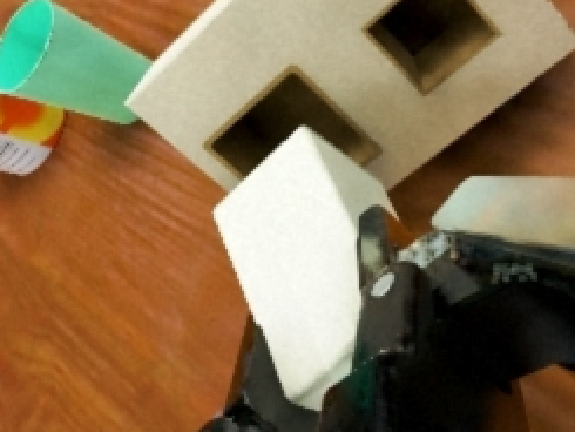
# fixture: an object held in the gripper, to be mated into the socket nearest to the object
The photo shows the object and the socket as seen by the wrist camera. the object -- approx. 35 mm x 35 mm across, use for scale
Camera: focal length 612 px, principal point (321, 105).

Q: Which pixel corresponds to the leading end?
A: (298, 194)
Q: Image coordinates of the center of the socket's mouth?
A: (292, 148)
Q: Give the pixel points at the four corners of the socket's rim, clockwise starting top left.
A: (208, 145), (293, 70), (376, 151), (291, 217)
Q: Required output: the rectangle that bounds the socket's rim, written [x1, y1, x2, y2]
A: [208, 70, 376, 217]
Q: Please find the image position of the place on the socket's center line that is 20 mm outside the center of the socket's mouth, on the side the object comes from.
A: (288, 183)
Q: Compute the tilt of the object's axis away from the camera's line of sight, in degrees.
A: 45 degrees
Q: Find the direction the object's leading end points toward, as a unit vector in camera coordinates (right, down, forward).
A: [-0.32, -0.54, 0.78]
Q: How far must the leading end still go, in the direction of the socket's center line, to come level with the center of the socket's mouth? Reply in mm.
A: 19.8 mm
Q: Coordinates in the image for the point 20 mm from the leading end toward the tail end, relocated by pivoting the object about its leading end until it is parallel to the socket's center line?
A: (294, 238)
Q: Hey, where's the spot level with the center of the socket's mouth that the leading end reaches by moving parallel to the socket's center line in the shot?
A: (301, 158)
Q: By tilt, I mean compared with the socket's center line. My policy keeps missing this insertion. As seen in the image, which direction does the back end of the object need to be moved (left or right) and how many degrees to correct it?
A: Left, 20 degrees
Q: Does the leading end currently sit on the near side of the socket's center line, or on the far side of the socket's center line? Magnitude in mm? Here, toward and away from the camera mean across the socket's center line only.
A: far side, 3.2 mm
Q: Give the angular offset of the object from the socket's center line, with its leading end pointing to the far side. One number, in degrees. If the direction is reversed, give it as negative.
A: -8
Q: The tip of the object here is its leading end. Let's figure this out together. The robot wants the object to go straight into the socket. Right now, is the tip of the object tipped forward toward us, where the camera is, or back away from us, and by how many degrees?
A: Forward toward us, 8 degrees.
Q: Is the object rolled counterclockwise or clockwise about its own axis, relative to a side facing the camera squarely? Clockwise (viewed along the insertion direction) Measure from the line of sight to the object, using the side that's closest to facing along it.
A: counterclockwise
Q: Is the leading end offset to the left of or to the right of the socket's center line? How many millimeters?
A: right, 3.1 mm
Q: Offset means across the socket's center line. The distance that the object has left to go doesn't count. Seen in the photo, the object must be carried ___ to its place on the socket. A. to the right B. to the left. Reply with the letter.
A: B
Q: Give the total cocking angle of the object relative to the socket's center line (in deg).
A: 22 degrees
